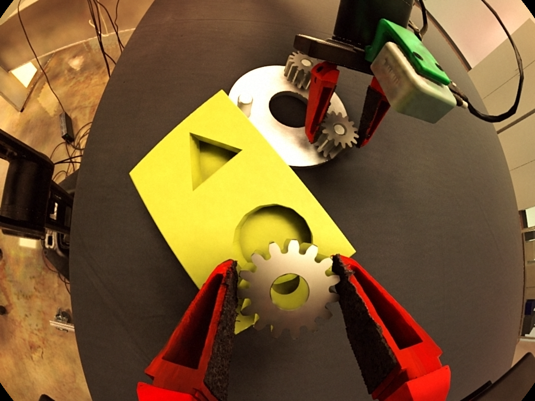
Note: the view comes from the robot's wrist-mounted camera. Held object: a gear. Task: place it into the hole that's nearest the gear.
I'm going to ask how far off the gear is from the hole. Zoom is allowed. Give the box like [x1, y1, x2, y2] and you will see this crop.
[130, 161, 370, 401]
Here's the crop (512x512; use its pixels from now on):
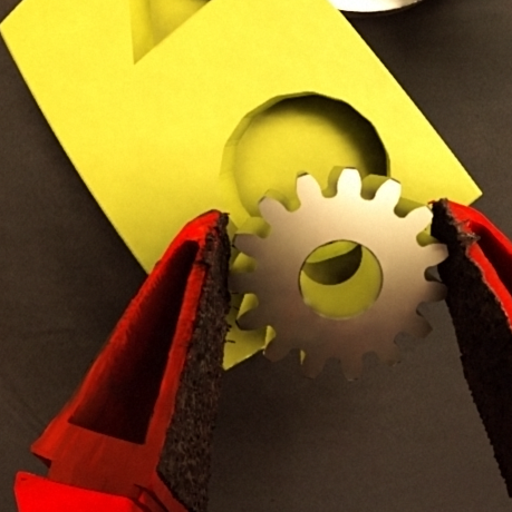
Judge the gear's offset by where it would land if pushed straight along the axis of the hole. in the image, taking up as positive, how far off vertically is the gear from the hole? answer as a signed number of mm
-17.3 mm
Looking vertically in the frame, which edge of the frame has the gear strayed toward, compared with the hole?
The bottom edge
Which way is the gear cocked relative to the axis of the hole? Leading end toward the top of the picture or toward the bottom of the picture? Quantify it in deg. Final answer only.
Down, 5°
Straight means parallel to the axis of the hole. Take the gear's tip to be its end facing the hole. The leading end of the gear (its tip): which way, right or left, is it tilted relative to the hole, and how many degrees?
Left, 7°
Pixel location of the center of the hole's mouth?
[303, 178]
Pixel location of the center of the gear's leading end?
[330, 254]
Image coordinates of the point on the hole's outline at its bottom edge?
[303, 262]
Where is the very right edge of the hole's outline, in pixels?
[392, 178]
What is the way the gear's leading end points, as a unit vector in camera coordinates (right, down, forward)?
[0.00, 0.16, 0.99]
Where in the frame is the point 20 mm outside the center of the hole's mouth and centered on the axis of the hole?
[293, 190]
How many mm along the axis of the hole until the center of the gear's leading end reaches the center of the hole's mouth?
Unclear from nearly end-on: probably 0 to 9 mm. A look from the side would help.
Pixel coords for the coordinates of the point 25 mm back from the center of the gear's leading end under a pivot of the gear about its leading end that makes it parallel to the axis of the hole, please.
[323, 290]
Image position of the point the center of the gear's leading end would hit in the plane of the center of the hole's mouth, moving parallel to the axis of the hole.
[331, 246]
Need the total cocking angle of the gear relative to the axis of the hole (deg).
9°
